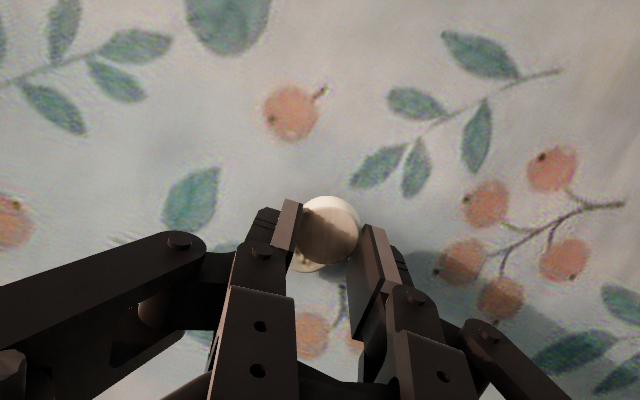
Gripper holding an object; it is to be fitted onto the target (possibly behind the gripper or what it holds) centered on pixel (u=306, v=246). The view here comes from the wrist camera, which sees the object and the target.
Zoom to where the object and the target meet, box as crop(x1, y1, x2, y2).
crop(240, 130, 420, 310)
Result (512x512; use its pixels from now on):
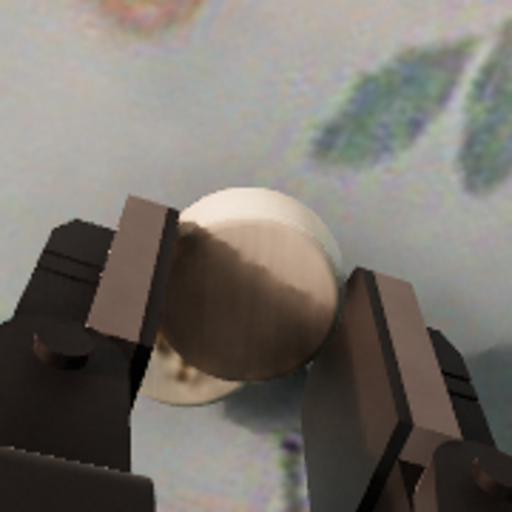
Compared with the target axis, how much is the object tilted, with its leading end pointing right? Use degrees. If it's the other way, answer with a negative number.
3
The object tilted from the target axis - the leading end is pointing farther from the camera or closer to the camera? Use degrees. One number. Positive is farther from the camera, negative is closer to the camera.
-6
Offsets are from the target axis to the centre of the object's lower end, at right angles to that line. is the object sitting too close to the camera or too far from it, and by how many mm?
too close to the camera, 11 mm
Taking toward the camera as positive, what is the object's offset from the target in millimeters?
11 mm
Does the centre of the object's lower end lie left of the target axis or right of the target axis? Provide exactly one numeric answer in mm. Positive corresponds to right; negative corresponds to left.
9
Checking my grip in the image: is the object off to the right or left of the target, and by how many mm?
Right, 9 mm
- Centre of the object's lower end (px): x=248, y=268
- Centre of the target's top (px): x=189, y=332
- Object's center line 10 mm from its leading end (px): x=248, y=303
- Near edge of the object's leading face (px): x=242, y=184
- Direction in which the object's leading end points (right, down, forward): [0.01, -0.37, 0.93]
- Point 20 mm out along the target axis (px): x=189, y=395
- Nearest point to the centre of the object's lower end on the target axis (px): x=189, y=347
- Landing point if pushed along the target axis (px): x=246, y=255
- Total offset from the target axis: 14 mm
